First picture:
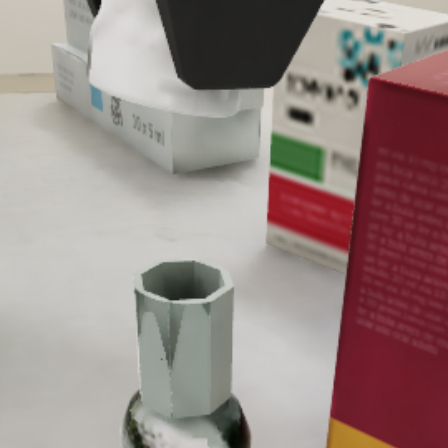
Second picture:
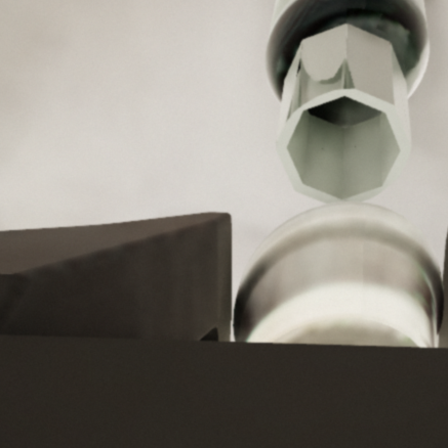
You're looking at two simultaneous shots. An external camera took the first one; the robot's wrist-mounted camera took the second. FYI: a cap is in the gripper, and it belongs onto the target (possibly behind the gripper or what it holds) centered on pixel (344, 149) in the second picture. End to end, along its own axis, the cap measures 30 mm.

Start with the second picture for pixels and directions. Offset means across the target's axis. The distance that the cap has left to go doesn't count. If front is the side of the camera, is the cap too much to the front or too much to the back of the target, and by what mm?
Too much to the back, 2.7 mm.
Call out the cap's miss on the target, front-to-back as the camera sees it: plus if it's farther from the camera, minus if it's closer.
+2.7 mm
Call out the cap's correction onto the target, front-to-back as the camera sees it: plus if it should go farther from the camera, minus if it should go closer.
-2.7 mm
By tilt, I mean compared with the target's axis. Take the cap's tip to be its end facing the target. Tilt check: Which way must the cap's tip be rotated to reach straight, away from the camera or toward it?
The tip must be rotated 11° toward the camera.
